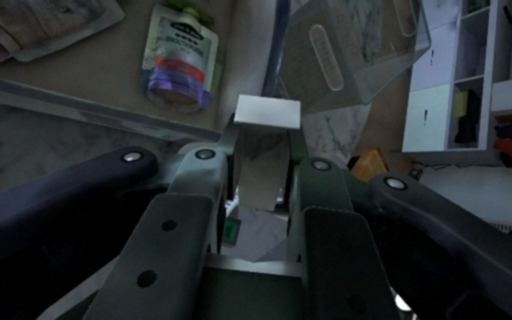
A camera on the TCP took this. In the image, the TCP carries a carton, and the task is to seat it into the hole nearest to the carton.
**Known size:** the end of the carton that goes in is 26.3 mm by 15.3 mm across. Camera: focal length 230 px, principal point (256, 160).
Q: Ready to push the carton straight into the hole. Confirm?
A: No. Tilt the carton's back end 19° right and 3° down in the image, pivoting on its leading end. Twist it 5° clockwise, as seen from its back end. Then slide it straight in.
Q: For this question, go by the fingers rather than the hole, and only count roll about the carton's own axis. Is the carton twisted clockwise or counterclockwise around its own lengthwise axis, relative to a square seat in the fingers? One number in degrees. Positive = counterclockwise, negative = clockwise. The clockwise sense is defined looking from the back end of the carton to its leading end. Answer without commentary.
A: -1
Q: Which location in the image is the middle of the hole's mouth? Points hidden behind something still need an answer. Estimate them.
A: (221, 228)
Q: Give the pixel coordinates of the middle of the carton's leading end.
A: (257, 199)
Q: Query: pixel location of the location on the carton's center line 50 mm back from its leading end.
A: (260, 166)
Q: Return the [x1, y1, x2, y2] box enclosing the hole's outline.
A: [208, 218, 234, 239]
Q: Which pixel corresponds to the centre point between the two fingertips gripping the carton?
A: (265, 134)
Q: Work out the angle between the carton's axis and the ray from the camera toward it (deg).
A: 22°
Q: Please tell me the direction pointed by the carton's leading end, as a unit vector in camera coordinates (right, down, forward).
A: [-0.04, 0.53, 0.85]
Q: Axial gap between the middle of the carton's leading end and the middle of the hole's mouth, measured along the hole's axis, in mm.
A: Can't tell exactly from this far: roughly 107 to 136 mm. A closer look would help.
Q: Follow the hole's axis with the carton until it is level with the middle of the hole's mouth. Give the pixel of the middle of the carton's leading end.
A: (221, 228)
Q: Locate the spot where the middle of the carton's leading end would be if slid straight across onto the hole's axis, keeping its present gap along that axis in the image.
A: (257, 199)
